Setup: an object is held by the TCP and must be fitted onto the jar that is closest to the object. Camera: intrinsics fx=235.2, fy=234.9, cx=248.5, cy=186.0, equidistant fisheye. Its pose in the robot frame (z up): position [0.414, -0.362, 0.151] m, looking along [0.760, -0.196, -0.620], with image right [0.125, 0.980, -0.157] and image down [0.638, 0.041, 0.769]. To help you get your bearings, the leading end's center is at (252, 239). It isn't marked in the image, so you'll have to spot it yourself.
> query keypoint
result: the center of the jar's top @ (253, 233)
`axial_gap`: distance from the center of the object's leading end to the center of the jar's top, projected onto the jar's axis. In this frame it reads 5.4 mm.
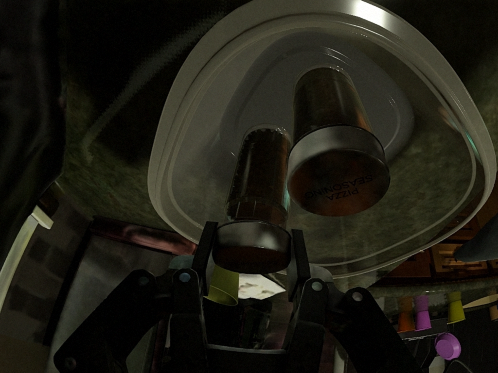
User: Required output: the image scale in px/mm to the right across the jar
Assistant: 1.7

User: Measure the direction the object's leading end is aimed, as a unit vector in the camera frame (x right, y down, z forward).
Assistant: [0.08, -0.77, 0.63]

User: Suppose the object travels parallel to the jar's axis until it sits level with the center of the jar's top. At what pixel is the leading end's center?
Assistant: (253, 231)

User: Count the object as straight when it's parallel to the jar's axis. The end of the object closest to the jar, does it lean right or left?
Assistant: It leans left.

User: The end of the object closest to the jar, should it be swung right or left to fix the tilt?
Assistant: It should be swung right.

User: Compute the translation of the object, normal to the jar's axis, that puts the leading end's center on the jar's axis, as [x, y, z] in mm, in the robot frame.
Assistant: [3.2, -0.6, 0.0]

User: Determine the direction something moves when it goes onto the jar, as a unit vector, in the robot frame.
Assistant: [0.00, 0.00, -1.00]

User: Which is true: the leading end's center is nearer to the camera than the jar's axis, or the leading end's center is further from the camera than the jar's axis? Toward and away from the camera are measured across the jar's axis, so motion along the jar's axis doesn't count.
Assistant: Nearer

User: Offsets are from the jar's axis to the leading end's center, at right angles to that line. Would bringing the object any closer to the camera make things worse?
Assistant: Yes

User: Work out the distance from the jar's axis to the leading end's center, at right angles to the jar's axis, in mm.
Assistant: 3.3 mm
